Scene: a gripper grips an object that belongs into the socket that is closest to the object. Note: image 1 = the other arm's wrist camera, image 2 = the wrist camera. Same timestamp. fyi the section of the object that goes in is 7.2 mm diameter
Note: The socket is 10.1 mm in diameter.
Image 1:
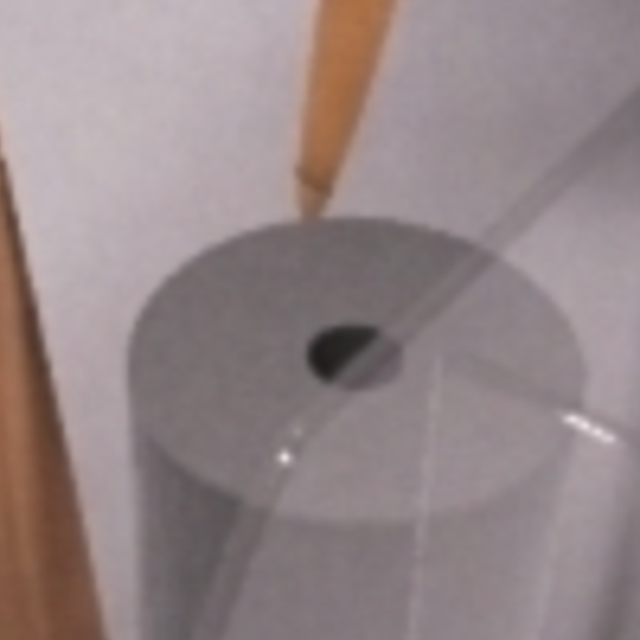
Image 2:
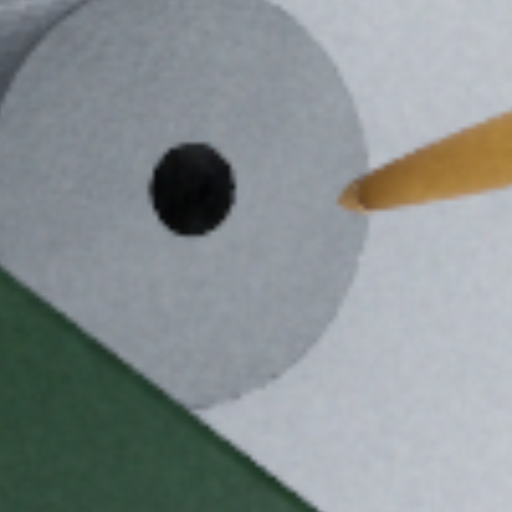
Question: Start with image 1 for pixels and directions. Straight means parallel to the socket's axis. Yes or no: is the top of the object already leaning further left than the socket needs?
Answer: no
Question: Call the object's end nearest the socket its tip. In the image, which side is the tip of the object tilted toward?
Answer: Left
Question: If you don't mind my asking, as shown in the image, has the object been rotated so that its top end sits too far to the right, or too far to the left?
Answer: Its top end sits 7° too far to the right.
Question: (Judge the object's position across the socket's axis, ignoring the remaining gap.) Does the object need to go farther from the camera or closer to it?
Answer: Farther from the camera, by 2 mm.
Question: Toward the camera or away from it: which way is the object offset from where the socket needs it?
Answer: Toward
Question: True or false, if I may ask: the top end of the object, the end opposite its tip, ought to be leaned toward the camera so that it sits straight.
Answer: False
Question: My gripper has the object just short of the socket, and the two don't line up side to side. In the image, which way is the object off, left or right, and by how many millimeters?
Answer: Left, 6 mm
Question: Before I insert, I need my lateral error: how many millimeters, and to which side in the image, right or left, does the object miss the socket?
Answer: 6 mm, left
